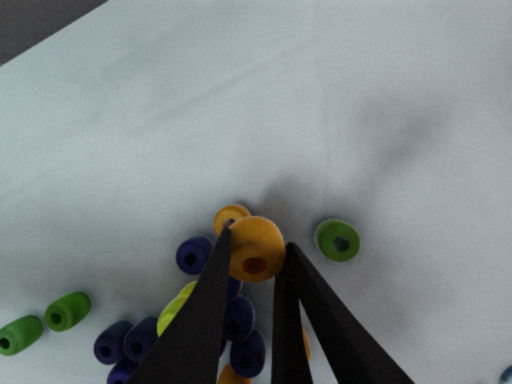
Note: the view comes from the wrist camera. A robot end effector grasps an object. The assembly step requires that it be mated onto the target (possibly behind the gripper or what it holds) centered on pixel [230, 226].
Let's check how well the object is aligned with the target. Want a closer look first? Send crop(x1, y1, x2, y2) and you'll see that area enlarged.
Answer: crop(210, 150, 360, 300)
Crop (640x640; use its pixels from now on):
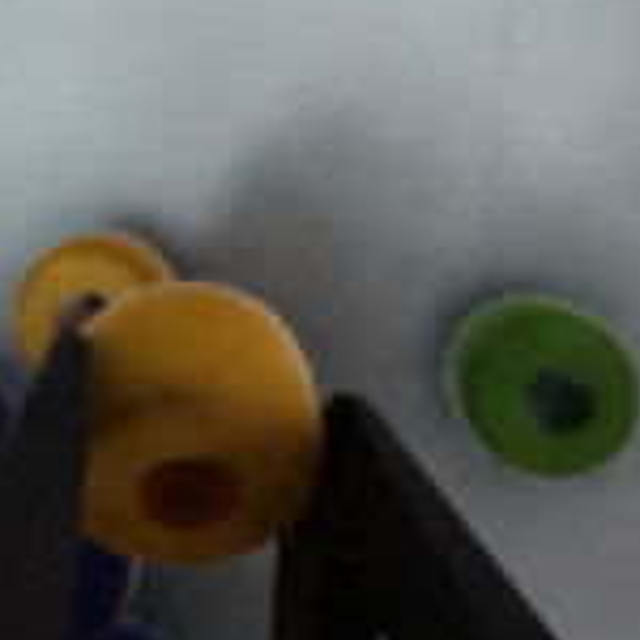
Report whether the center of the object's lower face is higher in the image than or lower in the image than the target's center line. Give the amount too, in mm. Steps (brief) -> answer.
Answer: Leading end at (182, 360), target at (86, 324)
Gap along the axis ≈ 31.3 mm
Pushed straight on, it lands at (207, 301)
Its miss has a component of 26.0 px up in the image
Scale that way ≈ 5.97 px/mm
Offset = 26.0 / 5.97 = 4.4 mm
So: Higher, 4.4 mm
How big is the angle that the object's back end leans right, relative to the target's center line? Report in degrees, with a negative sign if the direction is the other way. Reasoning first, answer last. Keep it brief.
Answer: Leading end at (182, 360)
10 mm back along its center line: (185, 426)
If it were straight, that would be at (170, 388)
The difference has a component of 13.4 px right
At about 9.27 px/mm, that's 13.4 / 9.27 = 1.4 mm
Its back end leans asin(1.4 / 10) = 8° that way, so its leading end points left
So: +8
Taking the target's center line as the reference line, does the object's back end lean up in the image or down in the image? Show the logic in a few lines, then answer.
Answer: Leading end at (182, 360)
10 mm back along its center line: (185, 426)
If it were straight, that would be at (170, 388)
The difference has a component of 41.0 px down in the image
At about 9.18 px/mm, that's 41.0 / 9.18 = 4.5 mm
Its back end leans asin(4.5 / 10) = 27° that way, so its leading end points up in the image
So: Down
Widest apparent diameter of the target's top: 150 px
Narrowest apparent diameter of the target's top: 143 px
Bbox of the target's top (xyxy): [14, 249, 160, 398]
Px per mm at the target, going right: 5.8
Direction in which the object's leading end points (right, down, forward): [-0.05, -0.49, 0.87]
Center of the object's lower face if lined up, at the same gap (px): (19, 389)
